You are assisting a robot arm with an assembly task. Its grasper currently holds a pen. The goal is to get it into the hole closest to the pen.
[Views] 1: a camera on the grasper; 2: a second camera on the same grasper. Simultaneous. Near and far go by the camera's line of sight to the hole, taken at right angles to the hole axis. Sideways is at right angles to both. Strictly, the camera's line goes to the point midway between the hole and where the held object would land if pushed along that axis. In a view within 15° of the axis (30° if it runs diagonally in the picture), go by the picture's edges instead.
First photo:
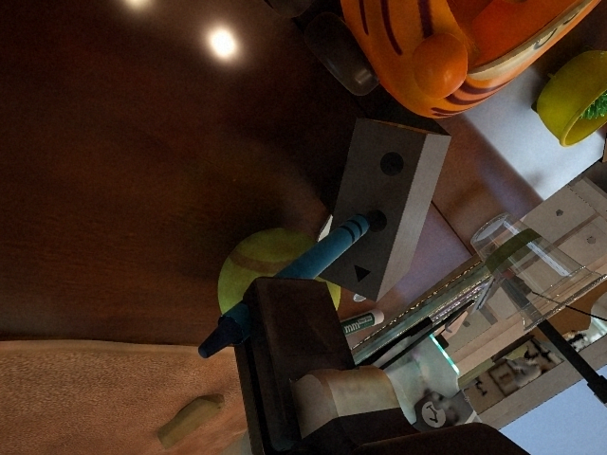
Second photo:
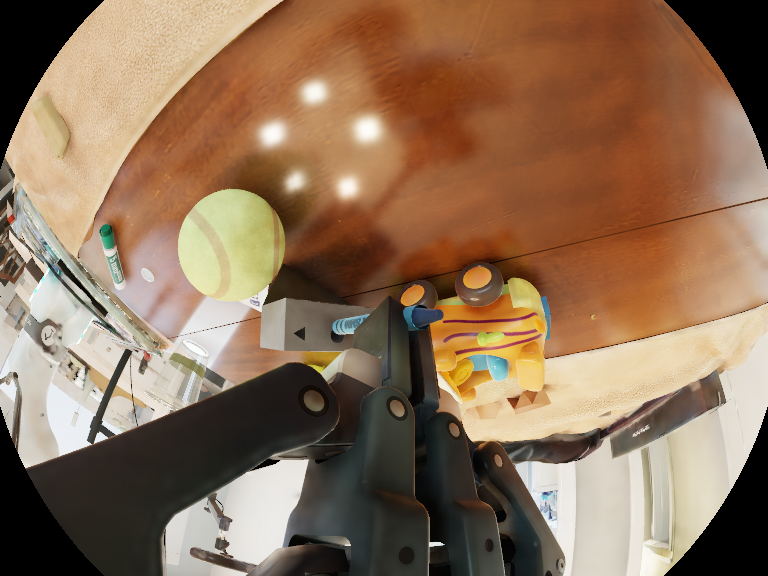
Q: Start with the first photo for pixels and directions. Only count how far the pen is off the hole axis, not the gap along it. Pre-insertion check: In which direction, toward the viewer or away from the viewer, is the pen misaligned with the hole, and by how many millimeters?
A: Away from the viewer, 4.4 mm

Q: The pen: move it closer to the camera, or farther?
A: Closer

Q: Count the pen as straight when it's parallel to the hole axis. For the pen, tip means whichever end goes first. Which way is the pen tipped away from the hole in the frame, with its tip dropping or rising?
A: rising

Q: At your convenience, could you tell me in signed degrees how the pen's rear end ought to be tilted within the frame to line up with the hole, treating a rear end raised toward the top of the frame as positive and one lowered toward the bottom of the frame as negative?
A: +8.4°

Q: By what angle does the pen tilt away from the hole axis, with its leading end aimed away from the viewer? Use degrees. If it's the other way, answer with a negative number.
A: -7.1
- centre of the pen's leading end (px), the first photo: (360, 223)
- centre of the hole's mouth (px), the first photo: (375, 221)
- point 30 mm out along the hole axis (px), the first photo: (342, 236)
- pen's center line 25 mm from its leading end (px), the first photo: (328, 249)
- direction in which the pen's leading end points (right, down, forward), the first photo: [0.52, -0.35, 0.78]
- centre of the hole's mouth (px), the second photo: (337, 335)
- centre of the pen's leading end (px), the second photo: (338, 327)
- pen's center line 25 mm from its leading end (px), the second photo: (357, 325)
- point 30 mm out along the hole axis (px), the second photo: (370, 334)
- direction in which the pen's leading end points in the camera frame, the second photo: [-0.50, 0.17, 0.85]
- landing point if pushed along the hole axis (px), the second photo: (334, 327)
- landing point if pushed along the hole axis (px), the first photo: (363, 221)

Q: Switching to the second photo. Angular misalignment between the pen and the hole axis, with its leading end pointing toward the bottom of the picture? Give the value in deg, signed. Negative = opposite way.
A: 0.5
